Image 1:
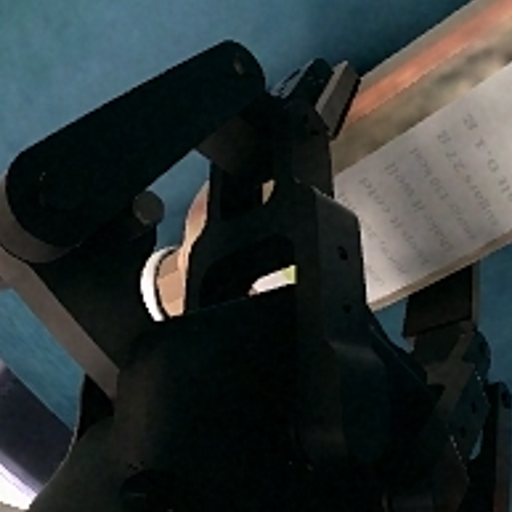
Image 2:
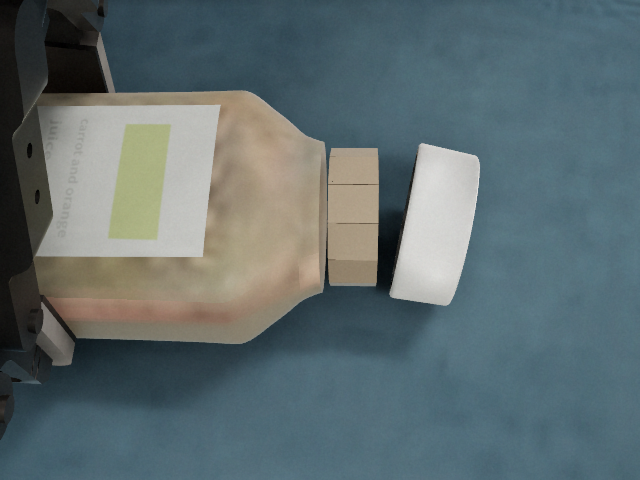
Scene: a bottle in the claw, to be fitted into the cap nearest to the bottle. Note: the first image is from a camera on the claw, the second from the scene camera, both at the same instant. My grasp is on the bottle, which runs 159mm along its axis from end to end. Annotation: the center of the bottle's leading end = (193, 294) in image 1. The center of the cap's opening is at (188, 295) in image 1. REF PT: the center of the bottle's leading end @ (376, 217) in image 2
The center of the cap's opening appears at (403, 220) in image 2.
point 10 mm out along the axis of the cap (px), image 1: (208, 290)
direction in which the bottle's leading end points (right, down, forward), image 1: [-0.75, 0.51, 0.41]
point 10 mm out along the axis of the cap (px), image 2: (366, 213)
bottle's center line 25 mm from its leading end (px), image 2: (280, 217)
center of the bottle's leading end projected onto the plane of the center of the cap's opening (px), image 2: (403, 223)
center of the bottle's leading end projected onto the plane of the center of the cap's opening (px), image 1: (179, 297)
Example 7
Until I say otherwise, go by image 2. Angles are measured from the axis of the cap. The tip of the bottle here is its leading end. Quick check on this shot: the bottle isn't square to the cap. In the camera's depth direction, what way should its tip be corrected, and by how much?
Toward the camera, 3°
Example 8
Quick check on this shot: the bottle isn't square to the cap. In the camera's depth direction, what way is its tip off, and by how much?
Away from the camera, 3°
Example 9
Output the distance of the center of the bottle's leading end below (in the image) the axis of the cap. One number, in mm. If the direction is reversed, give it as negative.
+0.7
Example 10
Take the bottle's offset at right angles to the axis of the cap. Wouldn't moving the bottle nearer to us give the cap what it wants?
No
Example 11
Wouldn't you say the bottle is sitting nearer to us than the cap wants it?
Yes
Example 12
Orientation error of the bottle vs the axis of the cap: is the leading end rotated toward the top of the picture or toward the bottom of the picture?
up
